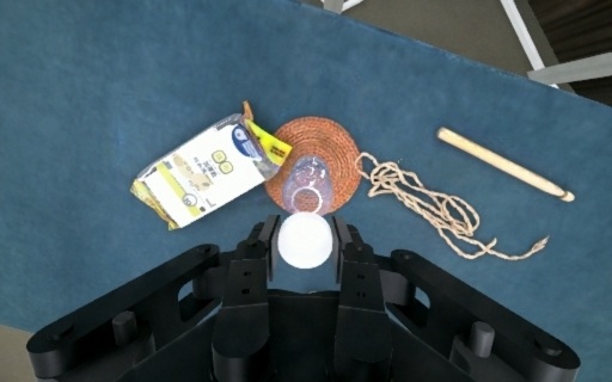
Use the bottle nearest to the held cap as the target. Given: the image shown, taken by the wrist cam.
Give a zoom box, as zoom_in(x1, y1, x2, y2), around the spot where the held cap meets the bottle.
zoom_in(200, 100, 370, 270)
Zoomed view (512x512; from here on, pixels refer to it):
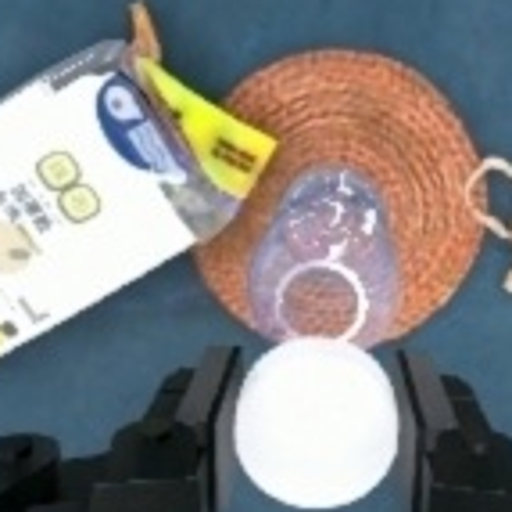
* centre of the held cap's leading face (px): x=317, y=411
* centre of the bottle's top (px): x=320, y=305
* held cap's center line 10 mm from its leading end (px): x=316, y=434
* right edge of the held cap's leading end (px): x=396, y=419
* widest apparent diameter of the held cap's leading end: 159 px
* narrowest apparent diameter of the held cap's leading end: 147 px
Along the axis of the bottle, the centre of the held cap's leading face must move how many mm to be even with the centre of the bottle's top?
Unclear from this far: roughly 83 to 110 mm. A closer look would help.
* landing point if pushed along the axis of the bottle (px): x=329, y=276
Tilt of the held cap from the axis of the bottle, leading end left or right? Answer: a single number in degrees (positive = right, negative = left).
-2
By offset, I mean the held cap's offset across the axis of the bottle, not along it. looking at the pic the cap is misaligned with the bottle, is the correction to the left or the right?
to the left
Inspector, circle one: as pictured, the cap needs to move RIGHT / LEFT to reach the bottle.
Left
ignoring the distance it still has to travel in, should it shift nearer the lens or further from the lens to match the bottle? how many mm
further from the lens, 10.1 mm
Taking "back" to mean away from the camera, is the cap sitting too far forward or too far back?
too far forward
